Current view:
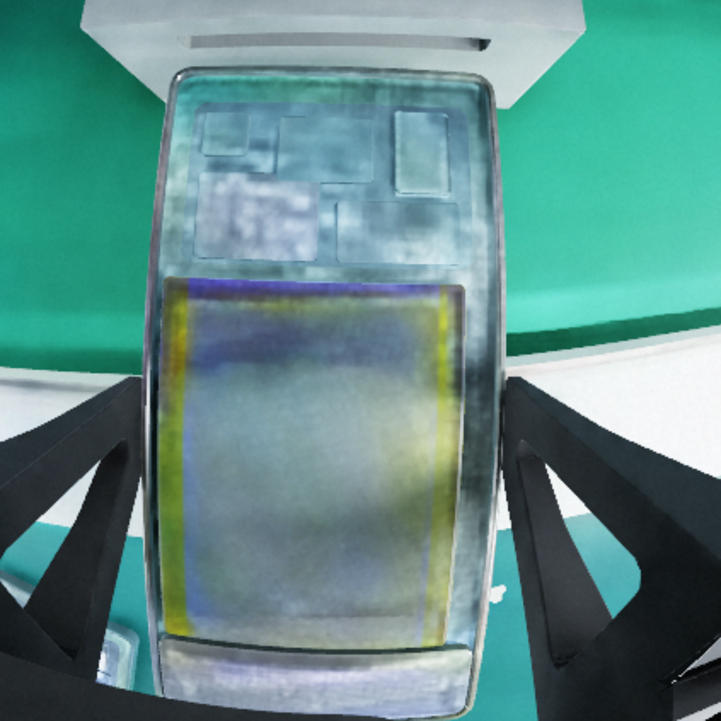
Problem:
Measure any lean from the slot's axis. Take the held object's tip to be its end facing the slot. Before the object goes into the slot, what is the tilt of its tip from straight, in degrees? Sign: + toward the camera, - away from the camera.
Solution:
-8°

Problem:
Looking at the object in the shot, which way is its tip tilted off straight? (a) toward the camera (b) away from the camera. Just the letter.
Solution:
b

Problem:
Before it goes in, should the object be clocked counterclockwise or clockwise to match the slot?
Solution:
counterclockwise

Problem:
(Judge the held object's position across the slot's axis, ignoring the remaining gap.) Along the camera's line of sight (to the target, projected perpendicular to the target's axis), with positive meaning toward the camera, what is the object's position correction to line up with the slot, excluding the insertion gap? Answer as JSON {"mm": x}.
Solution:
{"mm": -2.3}

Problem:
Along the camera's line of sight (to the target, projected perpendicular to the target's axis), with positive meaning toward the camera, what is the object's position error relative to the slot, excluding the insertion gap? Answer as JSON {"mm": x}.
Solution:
{"mm": 2.3}
